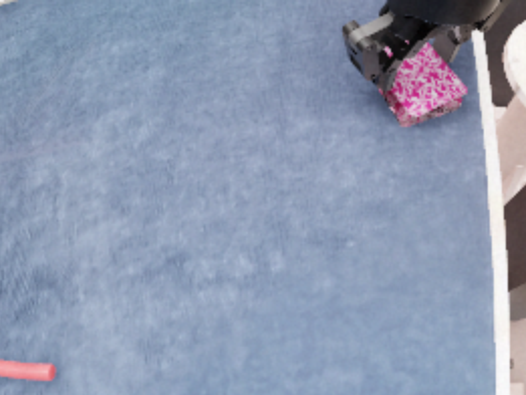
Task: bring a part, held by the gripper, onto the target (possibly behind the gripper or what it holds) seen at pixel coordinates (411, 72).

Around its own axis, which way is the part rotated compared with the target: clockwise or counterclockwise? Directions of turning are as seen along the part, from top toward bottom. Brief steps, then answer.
Across its bottom, its midline runs from (382,37) to (443,105)
Matched to the target, that would run from (389,34) to (435,108)
So it's rolled about 10° counterclockwise
Answer: Counterclockwise
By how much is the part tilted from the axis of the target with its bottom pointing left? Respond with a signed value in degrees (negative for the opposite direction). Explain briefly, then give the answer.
Bottom at (412,69)
10 mm back along its center line: (413,63)
If it were straight, that would be at (413,63)
The difference has a component of 0.0 px right
At about 1.2 px/mm, that's 0.0 / 1.2 = 0.0 mm
Its top leans asin(0.0 / 10) = 0° that way
Answer: 0
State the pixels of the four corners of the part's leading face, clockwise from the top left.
(354,50), (408,25), (469,92), (415,119)
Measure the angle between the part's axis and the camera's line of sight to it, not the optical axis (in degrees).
34
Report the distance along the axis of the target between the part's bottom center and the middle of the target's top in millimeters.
Can't tell exactly at this size: roughly 0 to 19 mm. A closer look would settle it.
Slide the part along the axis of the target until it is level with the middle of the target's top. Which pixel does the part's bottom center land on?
(411,73)
